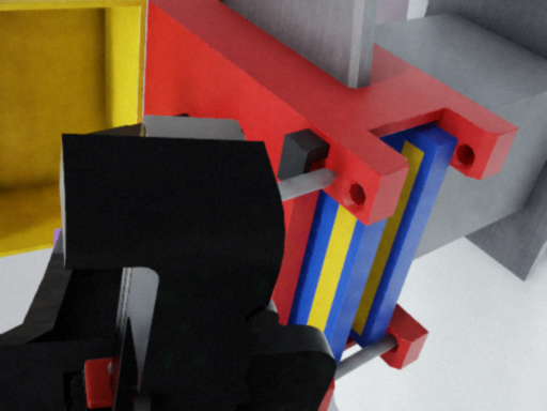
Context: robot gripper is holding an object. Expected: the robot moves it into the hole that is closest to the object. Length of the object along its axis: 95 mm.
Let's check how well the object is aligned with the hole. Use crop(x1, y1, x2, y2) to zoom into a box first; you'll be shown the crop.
crop(230, 100, 380, 250)
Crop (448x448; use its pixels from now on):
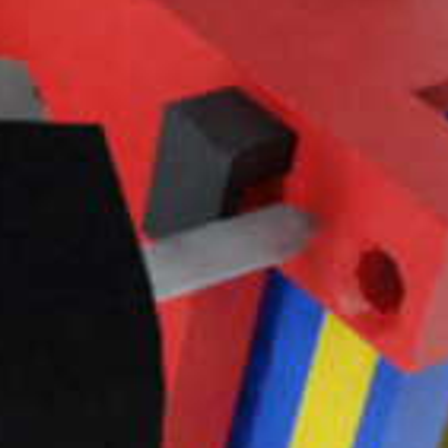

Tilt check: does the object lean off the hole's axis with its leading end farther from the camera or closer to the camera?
Farther

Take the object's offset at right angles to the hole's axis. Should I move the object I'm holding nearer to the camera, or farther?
I should move it nearer.

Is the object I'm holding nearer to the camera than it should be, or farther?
It's farther than it should be.

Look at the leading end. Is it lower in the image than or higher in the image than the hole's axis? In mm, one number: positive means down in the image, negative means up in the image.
-8.7

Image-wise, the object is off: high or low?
High

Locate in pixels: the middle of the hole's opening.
(367, 285)

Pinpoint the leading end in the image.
(313, 221)

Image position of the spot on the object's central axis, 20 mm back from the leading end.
(183, 263)

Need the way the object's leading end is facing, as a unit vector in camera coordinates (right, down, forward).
[0.75, -0.25, 0.62]

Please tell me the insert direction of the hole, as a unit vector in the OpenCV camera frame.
[0.78, -0.27, 0.56]
